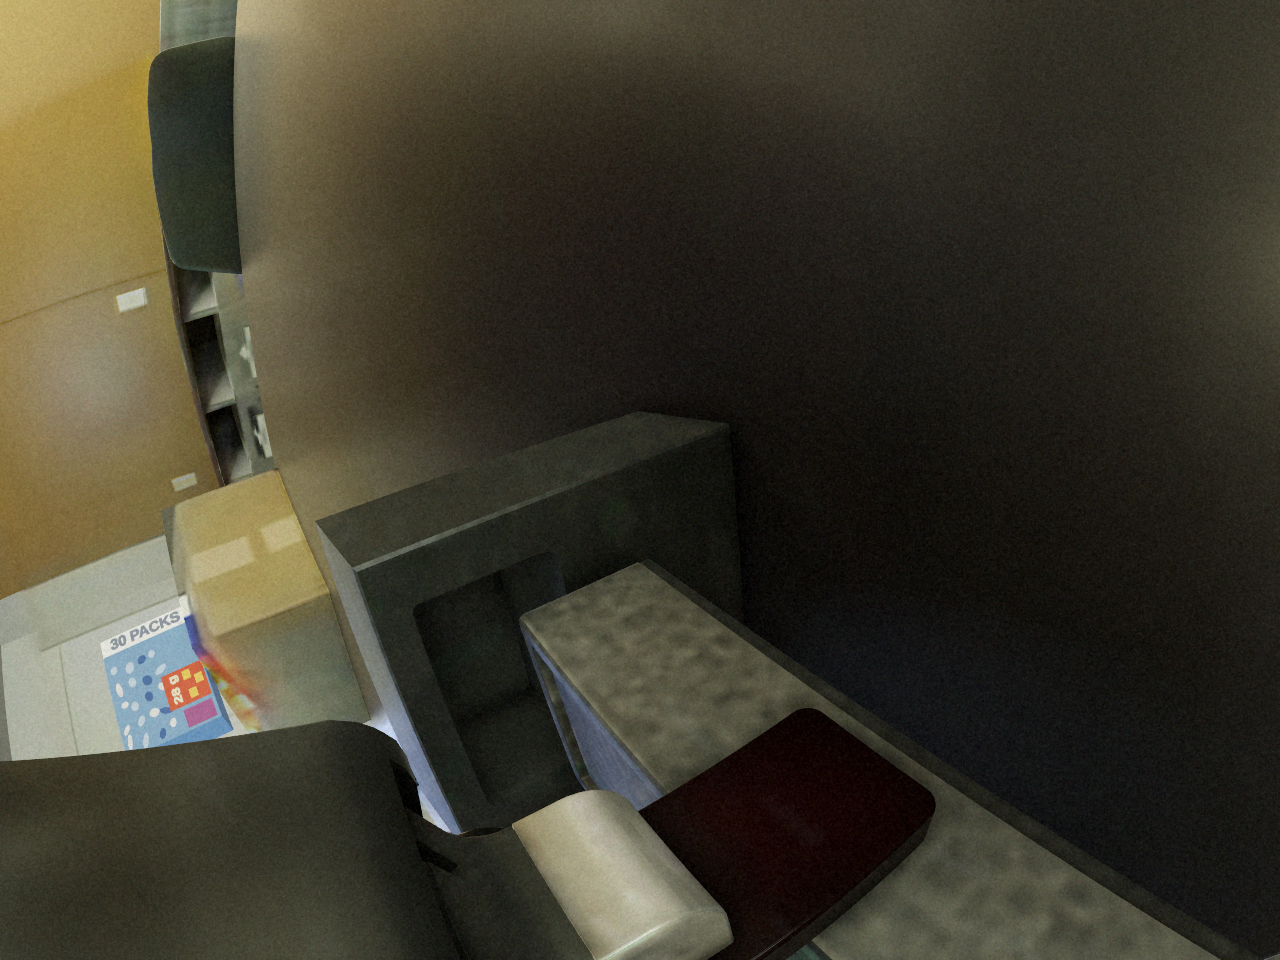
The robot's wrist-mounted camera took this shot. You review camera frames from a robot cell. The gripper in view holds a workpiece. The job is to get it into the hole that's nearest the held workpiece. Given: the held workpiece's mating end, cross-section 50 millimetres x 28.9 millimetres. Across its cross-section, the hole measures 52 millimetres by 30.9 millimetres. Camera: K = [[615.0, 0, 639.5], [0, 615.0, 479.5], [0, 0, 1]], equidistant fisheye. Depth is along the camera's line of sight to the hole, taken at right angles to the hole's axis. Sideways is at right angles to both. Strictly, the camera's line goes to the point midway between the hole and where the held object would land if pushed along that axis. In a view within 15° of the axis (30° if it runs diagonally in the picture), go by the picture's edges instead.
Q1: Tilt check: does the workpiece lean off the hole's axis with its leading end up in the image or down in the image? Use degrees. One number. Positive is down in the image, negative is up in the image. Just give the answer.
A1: -10
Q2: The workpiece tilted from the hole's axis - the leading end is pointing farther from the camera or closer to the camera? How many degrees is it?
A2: farther, 1 deg
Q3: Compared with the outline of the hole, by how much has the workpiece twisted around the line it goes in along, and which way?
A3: Anticlockwise, 4°.
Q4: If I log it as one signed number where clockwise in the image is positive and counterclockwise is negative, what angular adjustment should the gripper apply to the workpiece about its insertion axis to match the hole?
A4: 4°
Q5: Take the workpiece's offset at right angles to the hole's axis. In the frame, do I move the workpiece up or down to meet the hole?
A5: down
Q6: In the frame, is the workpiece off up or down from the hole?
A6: up
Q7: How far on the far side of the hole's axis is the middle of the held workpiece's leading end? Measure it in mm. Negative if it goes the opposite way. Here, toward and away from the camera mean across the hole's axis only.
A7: 12
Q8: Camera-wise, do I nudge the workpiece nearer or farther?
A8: nearer
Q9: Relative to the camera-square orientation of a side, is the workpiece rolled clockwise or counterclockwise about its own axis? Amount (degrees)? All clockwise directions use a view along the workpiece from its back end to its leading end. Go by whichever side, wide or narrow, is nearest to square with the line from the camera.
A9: clockwise, 21 deg
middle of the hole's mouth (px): (518, 687)
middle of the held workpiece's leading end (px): (606, 675)
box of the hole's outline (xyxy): [411, 544, 599, 809]
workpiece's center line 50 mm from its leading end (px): (762, 834)
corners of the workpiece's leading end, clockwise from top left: (514, 613), (646, 552), (675, 719), (571, 777)
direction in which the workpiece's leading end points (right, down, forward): [-0.53, -0.29, 0.80]
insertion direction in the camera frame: [-0.65, -0.17, 0.74]
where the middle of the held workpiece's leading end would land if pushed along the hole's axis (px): (590, 665)
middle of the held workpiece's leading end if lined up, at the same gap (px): (532, 699)
